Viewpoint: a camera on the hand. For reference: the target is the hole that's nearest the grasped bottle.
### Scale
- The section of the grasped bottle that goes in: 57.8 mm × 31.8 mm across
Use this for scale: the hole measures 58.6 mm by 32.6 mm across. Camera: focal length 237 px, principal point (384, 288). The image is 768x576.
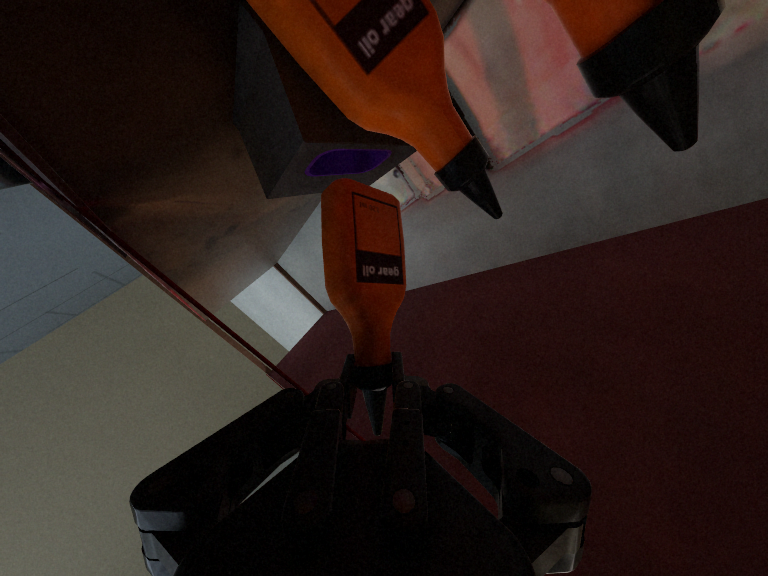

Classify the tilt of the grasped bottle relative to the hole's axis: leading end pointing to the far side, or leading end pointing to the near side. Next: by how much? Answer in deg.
17 deg to the far side
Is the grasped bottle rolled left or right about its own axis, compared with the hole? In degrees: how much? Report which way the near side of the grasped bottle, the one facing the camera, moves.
1 deg right
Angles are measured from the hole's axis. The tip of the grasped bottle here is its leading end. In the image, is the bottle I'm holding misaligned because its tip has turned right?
Yes
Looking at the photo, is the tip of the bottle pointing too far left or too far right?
It's pointing too far right.
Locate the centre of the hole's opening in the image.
(350, 163)
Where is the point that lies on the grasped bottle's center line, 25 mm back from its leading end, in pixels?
(364, 229)
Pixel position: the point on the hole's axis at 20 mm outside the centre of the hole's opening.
(360, 191)
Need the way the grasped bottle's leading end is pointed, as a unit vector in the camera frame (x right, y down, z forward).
[-0.07, -0.99, 0.13]
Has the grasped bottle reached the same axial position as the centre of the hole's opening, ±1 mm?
No
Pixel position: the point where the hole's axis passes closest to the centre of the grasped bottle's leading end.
(361, 195)
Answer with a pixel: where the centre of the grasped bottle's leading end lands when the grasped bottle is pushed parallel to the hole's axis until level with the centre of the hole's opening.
(350, 163)
